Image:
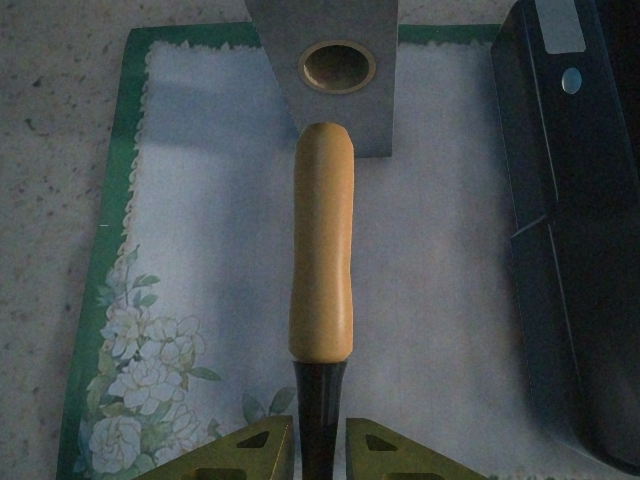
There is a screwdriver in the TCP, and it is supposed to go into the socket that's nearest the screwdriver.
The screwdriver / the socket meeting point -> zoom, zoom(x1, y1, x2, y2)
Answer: zoom(170, 40, 540, 410)
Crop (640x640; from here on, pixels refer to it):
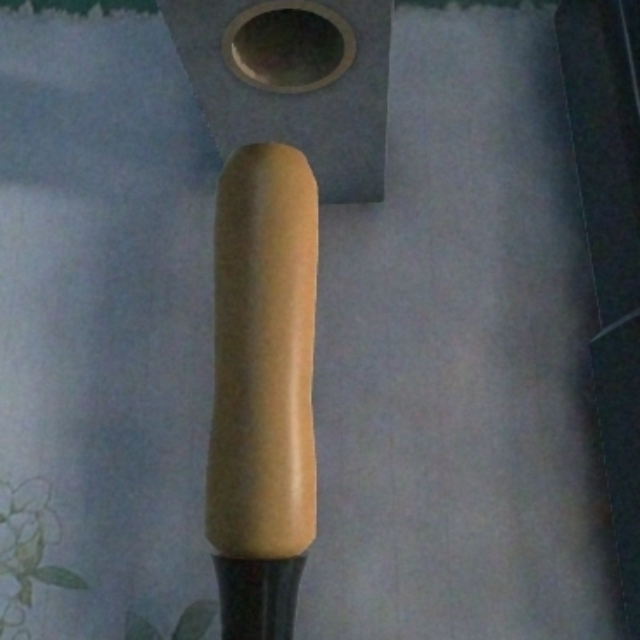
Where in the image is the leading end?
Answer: (267, 154)
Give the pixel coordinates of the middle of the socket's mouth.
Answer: (288, 51)
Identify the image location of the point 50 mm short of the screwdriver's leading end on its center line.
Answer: (260, 512)
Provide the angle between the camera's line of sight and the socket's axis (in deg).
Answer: 51 degrees
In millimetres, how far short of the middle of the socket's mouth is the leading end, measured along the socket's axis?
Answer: 12.3 mm
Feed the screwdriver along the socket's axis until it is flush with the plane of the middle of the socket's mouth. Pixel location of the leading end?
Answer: (269, 80)
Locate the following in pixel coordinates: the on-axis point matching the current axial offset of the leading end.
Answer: (286, 129)
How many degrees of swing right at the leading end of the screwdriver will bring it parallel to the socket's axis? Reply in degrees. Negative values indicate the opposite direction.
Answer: 1
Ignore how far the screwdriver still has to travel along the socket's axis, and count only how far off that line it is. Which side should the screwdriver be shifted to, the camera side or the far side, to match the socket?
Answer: The camera side, 6.3 mm.
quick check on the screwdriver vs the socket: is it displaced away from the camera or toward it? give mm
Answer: away from the camera, 6.3 mm
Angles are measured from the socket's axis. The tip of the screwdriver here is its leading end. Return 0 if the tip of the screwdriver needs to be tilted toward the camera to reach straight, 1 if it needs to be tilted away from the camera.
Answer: 1
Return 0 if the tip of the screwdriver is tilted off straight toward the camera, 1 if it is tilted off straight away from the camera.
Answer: 0
